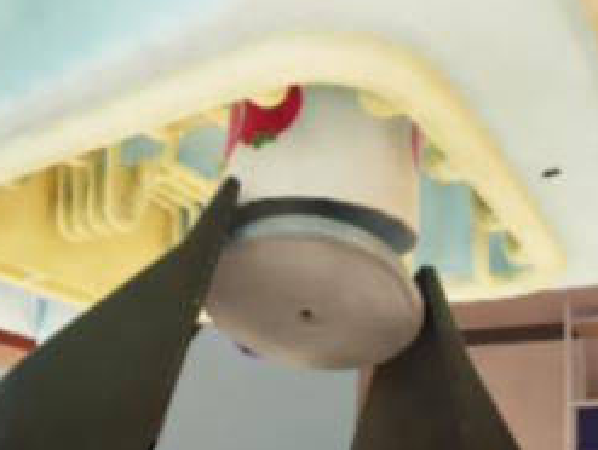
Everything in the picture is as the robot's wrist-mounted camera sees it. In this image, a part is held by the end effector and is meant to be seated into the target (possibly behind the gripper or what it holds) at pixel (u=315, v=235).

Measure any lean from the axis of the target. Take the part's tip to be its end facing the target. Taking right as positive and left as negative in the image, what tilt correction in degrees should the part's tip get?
-5.8°

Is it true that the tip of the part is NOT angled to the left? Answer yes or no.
yes

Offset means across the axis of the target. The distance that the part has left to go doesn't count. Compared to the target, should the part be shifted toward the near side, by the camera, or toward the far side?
Toward the far side, 4.9 mm.

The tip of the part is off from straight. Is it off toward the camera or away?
away

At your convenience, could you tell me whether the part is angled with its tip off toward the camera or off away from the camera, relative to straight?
Away

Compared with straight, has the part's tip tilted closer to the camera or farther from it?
Farther from the camera.
